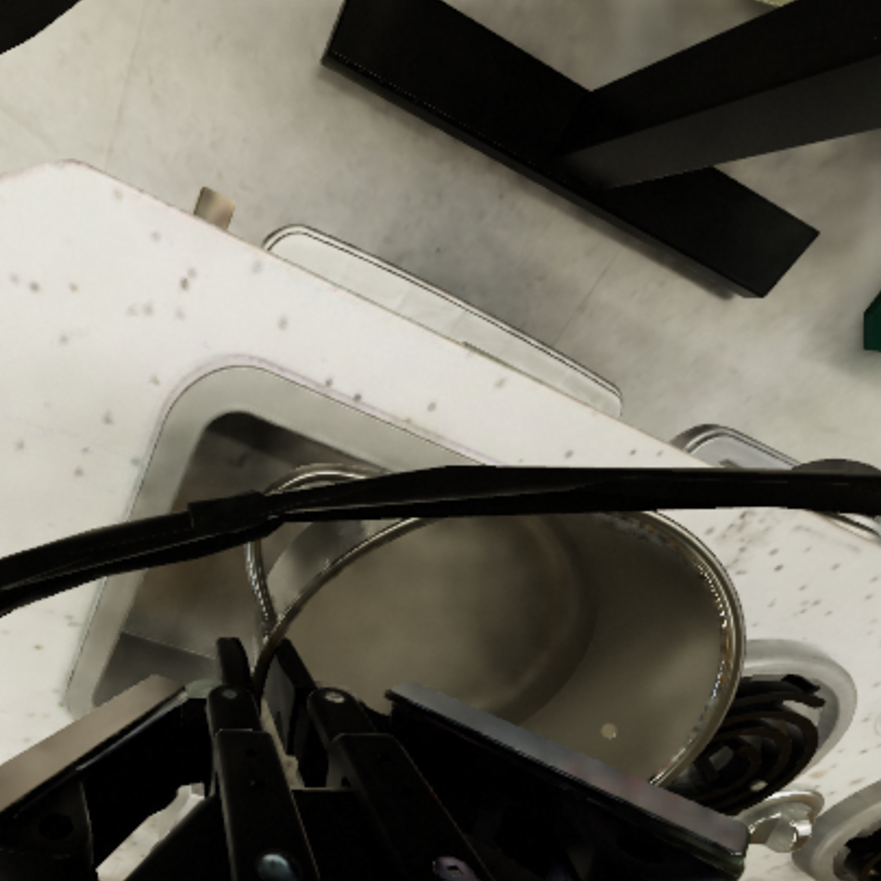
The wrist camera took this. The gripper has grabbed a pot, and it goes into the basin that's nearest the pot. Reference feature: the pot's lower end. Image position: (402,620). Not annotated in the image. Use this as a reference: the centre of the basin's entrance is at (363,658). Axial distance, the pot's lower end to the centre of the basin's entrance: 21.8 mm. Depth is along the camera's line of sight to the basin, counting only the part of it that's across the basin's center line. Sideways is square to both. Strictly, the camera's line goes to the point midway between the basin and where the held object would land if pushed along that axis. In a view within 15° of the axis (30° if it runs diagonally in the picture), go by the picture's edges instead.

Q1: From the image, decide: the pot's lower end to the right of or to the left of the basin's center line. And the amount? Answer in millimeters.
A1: Right, 21.7 mm
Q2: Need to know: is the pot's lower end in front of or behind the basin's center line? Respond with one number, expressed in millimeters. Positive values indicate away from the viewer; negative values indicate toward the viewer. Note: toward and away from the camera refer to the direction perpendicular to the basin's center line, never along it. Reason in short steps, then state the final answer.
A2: Leading end at (402,620), basin at (363,658)
Gap along the axis ≈ 21.8 mm
Pushed straight in, it lands at (380,593)
Its miss has a component of 48.8 px toward the viewer
Scale that way ≈ 1.72 px/mm
Offset = 48.8 / 1.72 = 28.4 mm
Answer: -28.4
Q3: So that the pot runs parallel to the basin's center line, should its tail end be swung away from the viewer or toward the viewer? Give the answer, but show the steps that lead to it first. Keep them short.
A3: If it were straight, the pot would be seen about 42° from end-on
It's seen about 33° from end-on
Its tail end leans 42 - 33 = 9° toward the viewer, so its leading end points away from the viewer
Answer: Away
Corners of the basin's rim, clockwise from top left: (215,399), (688,593), (449,810), (86,714)
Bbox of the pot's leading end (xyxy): [268, 489, 550, 724]
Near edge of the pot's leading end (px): (336,516)
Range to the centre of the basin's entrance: 26.0 cm
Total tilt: 9°
